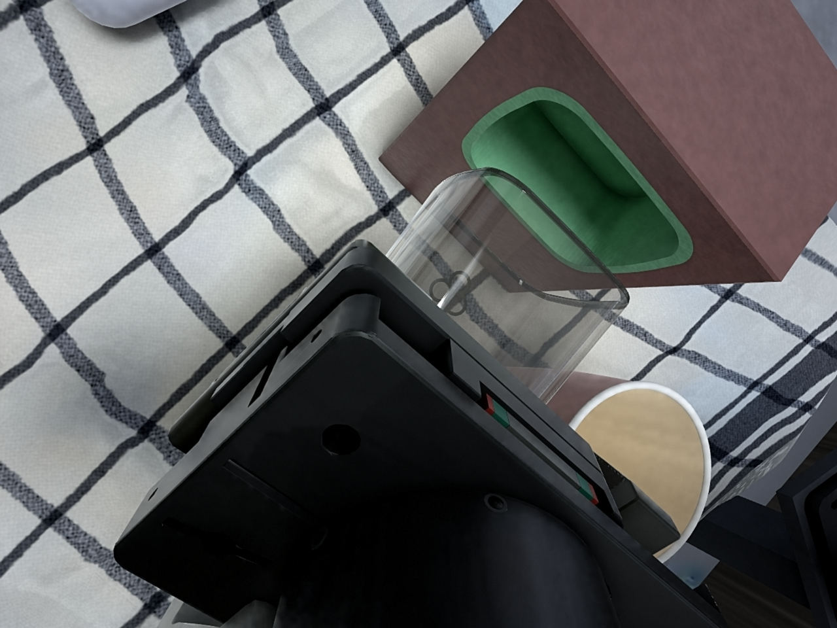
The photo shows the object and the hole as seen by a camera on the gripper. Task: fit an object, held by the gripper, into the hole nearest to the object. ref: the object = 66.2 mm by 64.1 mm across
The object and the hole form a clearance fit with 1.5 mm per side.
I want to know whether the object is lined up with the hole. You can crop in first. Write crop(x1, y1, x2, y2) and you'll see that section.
crop(330, 0, 790, 460)
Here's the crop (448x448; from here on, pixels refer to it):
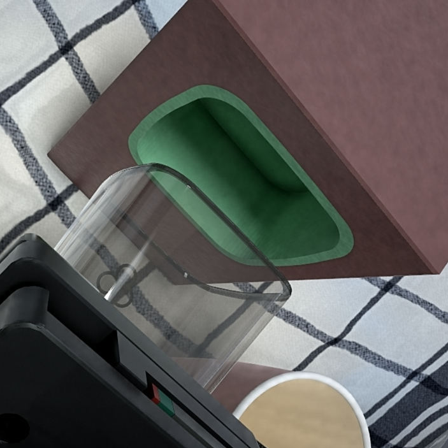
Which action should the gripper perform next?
Tilt the object's back end 4.1° toward the viewer, pivoting on its leading end. Turn it 2.3° anticlockwise, as seen from its back end. Then guide it straight in.
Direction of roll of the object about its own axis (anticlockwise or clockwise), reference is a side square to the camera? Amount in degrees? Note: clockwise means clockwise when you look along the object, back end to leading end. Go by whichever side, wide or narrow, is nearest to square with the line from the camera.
Clockwise, 21.1°
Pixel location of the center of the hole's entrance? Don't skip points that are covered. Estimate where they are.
[227, 191]
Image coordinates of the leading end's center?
[188, 236]
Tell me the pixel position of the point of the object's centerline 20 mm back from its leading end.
[154, 281]
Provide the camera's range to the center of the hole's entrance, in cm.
19.6 cm
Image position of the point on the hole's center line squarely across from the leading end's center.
[189, 237]
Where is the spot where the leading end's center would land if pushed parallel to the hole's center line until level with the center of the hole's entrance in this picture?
[226, 190]
